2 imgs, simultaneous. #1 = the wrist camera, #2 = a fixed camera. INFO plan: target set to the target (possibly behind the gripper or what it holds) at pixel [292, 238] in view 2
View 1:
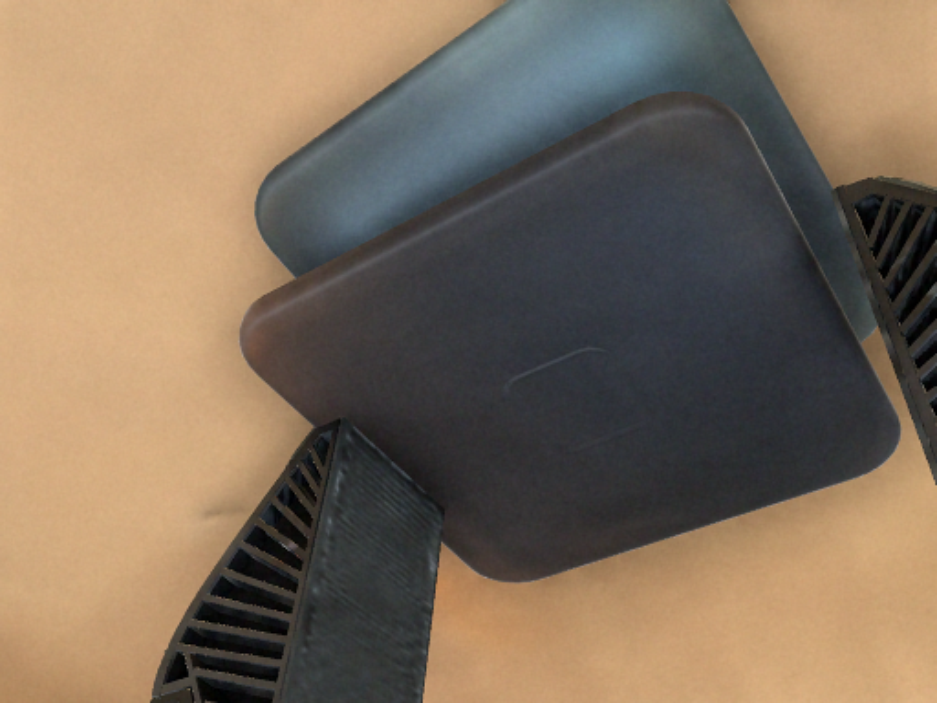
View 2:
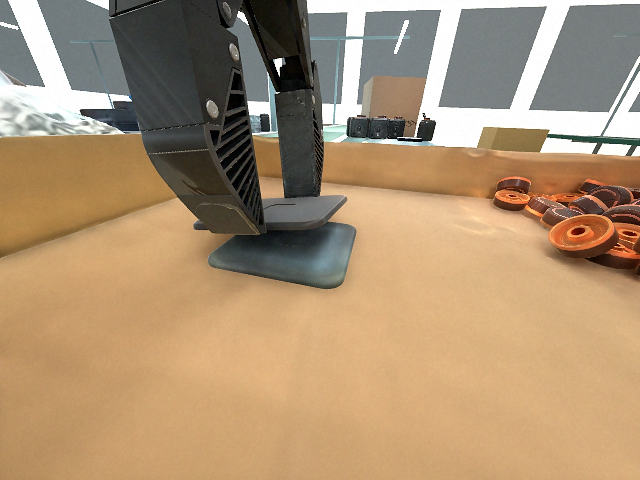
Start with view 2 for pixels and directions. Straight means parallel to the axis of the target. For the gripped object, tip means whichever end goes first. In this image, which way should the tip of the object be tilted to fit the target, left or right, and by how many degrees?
Left, 6 degrees
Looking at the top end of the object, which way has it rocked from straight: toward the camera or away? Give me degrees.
Away from the camera, 9°
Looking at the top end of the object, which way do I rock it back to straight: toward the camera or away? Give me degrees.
Toward the camera, 9°
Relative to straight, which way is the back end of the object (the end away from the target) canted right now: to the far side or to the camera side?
Far side
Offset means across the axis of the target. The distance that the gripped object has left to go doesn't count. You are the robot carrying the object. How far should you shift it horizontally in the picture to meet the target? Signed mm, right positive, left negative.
+6.9 mm
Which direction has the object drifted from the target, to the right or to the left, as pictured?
It has drifted to the left.
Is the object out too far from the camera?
Yes
